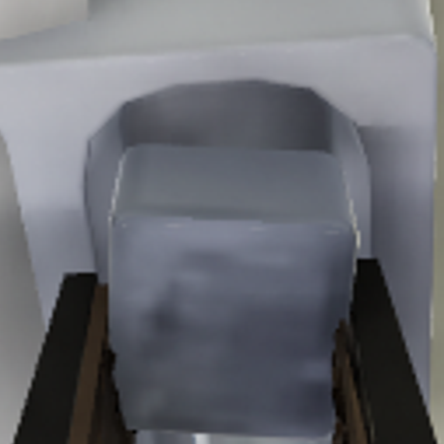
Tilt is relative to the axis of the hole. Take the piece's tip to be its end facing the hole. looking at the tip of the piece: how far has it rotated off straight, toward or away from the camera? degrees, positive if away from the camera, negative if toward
+2.8°
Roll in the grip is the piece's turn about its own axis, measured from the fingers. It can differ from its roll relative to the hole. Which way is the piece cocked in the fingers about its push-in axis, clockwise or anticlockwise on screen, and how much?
clockwise, 7.3°
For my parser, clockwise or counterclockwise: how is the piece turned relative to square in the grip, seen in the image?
clockwise
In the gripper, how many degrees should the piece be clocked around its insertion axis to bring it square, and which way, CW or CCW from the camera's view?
7.3° CCW
